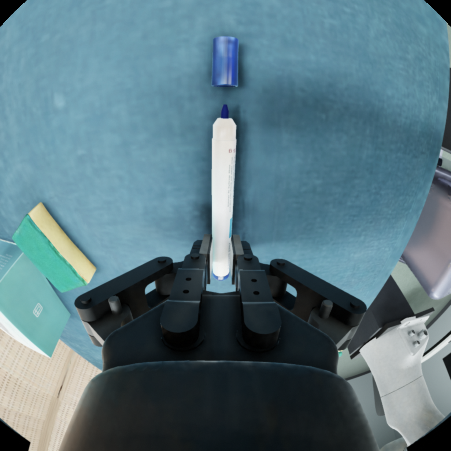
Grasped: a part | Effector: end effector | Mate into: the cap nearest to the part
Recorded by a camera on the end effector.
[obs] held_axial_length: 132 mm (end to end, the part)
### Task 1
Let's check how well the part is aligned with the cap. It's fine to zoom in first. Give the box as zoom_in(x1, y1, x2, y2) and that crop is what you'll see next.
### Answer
zoom_in(180, 60, 280, 160)
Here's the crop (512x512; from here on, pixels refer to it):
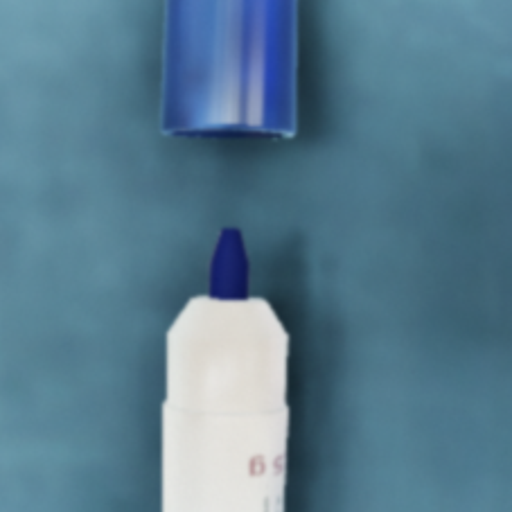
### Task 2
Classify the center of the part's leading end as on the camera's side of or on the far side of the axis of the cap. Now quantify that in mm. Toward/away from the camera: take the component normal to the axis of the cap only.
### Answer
Hard to tell from this view: probably between 10.0 mm to the camera's side and 6.0 mm to the far side. I'd look again from closer, or from another side.
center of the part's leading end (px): [230, 228]
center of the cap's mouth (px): [228, 133]
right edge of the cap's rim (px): [289, 135]
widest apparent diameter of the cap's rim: 122 px
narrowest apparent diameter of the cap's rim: 8 px
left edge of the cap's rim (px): [166, 133]
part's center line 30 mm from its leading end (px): [223, 486]
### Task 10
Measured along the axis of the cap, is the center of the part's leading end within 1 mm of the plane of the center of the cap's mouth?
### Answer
no
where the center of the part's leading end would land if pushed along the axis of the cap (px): [232, 129]
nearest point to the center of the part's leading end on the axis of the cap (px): [226, 227]
